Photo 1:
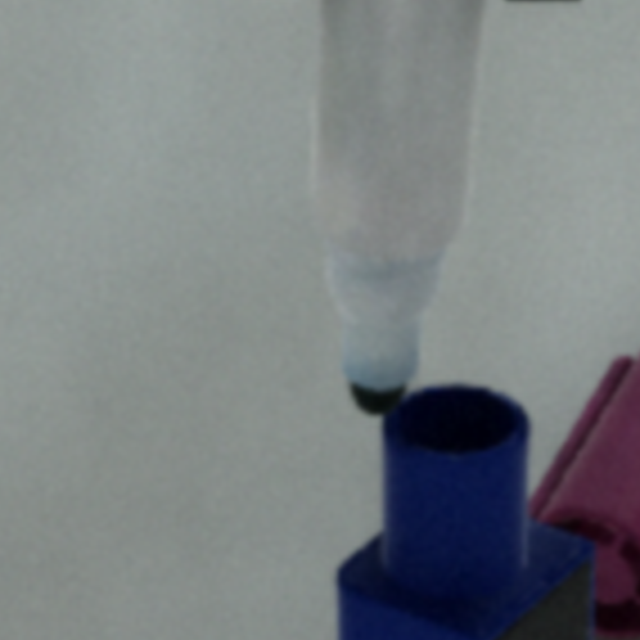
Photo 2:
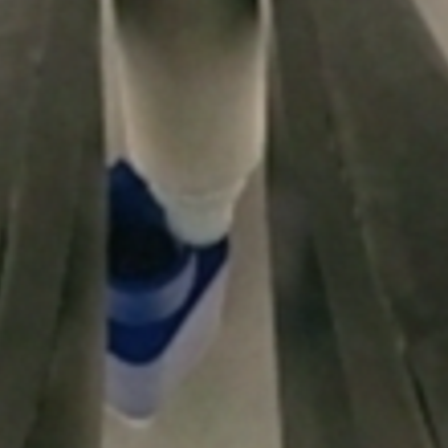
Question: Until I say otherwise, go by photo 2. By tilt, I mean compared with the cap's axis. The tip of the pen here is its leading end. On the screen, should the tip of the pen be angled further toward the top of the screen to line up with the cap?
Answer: Yes

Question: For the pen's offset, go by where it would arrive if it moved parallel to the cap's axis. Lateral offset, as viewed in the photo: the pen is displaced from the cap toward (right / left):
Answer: Right

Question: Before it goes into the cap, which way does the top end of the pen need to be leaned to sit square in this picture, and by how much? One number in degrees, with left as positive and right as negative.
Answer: -3°

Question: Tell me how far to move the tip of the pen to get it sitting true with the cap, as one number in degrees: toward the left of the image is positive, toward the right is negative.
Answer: 3°

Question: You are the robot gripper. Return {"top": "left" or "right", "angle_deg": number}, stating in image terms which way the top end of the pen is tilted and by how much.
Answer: {"top": "left", "angle_deg": 3}
